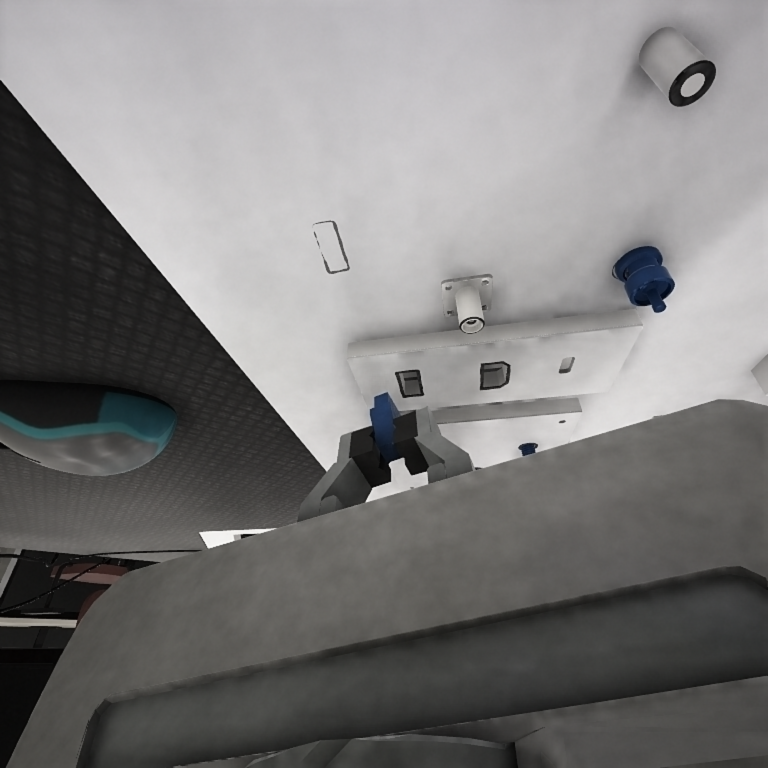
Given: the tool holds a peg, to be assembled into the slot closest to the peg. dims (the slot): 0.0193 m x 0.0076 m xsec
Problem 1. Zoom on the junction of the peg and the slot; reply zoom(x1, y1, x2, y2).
zoom(300, 320, 480, 500)
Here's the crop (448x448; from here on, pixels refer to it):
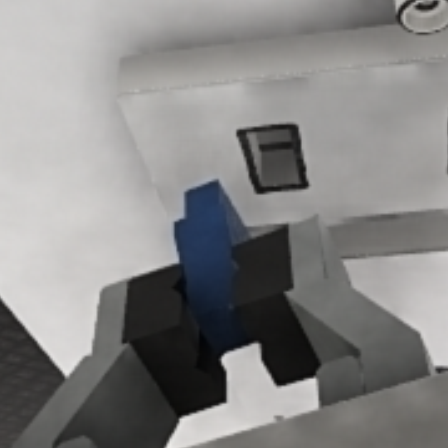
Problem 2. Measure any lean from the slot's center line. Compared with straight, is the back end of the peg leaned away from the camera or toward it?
Toward the camera
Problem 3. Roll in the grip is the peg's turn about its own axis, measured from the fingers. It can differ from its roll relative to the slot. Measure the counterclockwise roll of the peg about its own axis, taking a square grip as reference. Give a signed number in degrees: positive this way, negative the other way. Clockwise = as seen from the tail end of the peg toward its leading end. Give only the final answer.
1
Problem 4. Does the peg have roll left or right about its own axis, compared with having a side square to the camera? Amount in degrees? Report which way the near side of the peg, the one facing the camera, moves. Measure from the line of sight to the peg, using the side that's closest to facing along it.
22° left
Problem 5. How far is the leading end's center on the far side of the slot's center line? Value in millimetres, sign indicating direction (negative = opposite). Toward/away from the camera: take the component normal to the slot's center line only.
0.2
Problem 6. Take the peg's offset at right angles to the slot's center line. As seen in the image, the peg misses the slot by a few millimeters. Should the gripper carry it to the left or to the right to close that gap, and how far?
To the right, 9.5 mm
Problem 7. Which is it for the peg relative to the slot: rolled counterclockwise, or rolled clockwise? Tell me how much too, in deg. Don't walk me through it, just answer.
14° counterclockwise
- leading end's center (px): (223, 221)
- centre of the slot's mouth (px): (274, 160)
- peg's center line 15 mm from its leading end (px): (226, 281)
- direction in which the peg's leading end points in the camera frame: [-0.03, -0.60, 0.80]
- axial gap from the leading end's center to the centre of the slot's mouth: 12.2 mm
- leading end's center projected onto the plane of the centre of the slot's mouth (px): (222, 162)
